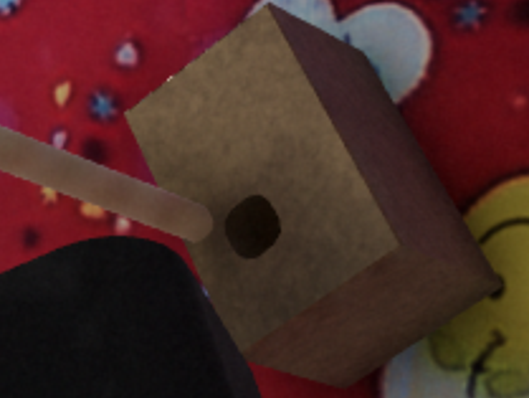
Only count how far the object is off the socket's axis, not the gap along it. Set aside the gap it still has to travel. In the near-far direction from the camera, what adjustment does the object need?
Move it nearer the camera.

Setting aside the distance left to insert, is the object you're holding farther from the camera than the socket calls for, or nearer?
Farther

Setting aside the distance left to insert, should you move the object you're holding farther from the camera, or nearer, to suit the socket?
Nearer

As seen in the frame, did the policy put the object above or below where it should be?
Below

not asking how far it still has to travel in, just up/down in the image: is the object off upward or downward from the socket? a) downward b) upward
a

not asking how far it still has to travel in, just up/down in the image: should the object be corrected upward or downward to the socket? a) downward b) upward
b
